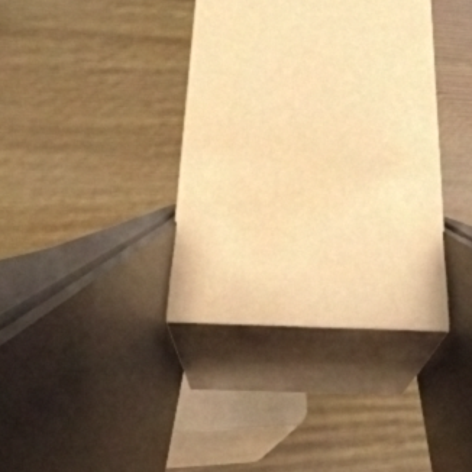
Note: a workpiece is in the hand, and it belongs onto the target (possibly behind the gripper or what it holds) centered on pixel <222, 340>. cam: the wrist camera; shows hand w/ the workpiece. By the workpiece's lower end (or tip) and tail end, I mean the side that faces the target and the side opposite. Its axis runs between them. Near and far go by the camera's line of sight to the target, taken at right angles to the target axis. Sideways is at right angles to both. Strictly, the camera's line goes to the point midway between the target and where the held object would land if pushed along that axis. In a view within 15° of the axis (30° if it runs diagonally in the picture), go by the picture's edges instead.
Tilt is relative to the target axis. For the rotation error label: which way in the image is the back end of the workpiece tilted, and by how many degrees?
Left, 11.1°
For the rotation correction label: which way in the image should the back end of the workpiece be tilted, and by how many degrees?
Right, 11.1°
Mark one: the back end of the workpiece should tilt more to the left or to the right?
right
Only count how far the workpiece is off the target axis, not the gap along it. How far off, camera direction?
16 mm too far from the camera.
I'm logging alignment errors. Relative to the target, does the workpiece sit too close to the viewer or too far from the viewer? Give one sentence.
It sits too far from the viewer.
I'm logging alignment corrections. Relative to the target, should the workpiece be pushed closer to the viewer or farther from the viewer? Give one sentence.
It should be pushed closer to the viewer.
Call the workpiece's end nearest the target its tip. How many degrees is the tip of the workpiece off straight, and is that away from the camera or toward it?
9.7°, away from the camera
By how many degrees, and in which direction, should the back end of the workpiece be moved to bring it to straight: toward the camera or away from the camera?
9.7°, away from the camera
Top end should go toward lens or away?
away
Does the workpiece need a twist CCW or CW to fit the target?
It needs a 7.2° twist CCW.
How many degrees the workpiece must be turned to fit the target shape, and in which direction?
7.2° counterclockwise
